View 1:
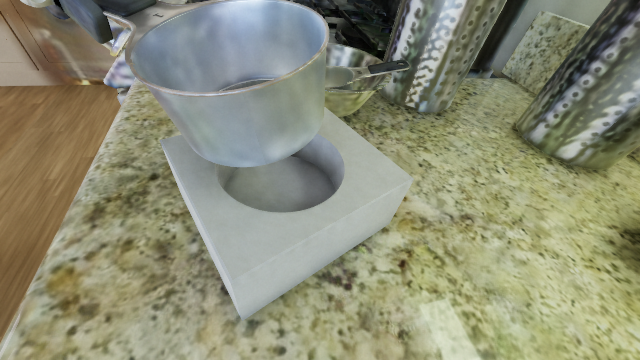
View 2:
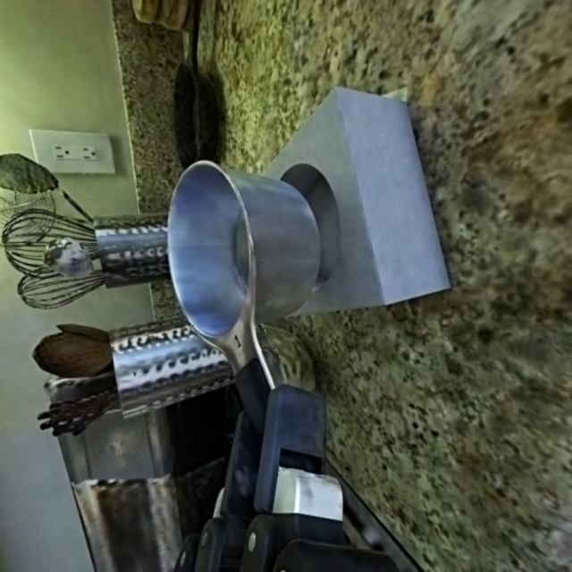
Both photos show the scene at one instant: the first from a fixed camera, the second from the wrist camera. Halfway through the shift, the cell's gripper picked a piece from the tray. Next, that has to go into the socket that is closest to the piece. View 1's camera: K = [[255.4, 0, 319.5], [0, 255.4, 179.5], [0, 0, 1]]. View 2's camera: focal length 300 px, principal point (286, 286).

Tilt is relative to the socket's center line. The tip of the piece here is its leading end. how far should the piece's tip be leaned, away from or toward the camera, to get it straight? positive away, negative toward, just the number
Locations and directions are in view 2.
-12°

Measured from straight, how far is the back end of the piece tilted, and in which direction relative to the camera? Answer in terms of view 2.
12°, toward the camera

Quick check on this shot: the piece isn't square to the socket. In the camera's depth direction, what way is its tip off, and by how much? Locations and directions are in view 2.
Away from the camera, 12°

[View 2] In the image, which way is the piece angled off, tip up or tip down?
Tip down

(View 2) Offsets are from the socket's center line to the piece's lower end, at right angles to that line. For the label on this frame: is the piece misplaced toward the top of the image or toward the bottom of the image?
Bottom

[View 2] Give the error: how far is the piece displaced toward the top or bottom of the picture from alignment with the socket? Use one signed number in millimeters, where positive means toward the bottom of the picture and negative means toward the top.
+11.1 mm

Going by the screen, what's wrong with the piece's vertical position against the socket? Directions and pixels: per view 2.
It's low

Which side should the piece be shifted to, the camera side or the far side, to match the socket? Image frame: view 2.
The far side, 12.9 mm.

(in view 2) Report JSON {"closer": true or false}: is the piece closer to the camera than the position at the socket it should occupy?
{"closer": true}

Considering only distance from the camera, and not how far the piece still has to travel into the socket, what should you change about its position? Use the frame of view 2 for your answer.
Move it farther from the camera
